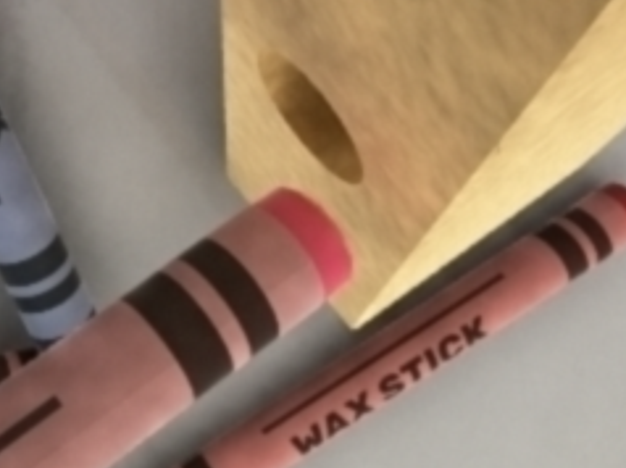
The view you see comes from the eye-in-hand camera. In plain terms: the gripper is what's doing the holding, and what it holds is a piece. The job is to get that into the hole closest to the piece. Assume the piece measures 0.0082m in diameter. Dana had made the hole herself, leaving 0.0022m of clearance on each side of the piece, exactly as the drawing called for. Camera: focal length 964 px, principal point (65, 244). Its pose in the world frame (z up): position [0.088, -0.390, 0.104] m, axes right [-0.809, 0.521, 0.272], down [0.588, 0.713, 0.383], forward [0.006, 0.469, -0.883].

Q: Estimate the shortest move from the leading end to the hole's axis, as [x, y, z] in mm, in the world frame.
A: [0.0, -2.1, -9.4]

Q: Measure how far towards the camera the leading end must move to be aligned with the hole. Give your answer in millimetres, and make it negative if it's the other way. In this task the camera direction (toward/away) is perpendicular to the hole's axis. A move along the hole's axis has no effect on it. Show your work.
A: Leading end at (315, 231), hole at (308, 117)
Gap along the axis ≈ 6.2 mm
Pushed straight in, it lands at (389, 178)
Its miss has a component of 27.1 px towards the camera
Scale that way ≈ 4.02 px/mm
Offset = 27.1 / 4.02 = 6.7 mm
Answer: -6.7

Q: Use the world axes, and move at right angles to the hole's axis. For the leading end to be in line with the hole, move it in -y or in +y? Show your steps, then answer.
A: Move down in the image ≈ -6.9 mm, along [0.00, 0.84, 0.55]
Move away from the camera ≈ 6.7 mm, along [0.00, 0.55, -0.84]
y: -6.9 × 0.84 + 6.7 × 0.55 = -2.1 mm
Answer: -y

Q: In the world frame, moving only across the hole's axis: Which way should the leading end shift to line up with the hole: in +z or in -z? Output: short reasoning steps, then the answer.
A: Move down in the image ≈ -6.9 mm, along [0.00, 0.84, 0.55]
Move away from the camera ≈ 6.7 mm, along [0.00, 0.55, -0.84]
z: -6.9 × 0.55 + 6.7 × -0.84 = -9.4 mm
Answer: -z

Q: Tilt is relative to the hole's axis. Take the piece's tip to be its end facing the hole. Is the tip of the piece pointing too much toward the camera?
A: No

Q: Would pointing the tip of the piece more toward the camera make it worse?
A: No

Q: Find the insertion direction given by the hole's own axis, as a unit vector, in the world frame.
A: [-1.00, 0.00, 0.00]

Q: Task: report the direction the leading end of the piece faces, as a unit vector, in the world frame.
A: [-0.98, 0.10, -0.16]

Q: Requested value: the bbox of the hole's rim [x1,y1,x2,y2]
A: [256, 48, 363, 184]

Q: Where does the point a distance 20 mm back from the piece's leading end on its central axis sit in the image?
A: (78, 406)

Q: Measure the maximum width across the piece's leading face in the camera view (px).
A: 118 px

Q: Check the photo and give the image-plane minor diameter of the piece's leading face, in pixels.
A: 46 px

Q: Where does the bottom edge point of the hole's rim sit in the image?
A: (359, 184)

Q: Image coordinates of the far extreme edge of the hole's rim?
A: (293, 132)

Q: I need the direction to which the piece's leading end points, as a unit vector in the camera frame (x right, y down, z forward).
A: [0.81, -0.56, 0.18]

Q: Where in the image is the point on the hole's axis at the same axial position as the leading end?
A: (241, 165)

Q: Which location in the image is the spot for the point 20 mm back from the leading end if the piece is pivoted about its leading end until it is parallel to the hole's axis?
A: (77, 404)
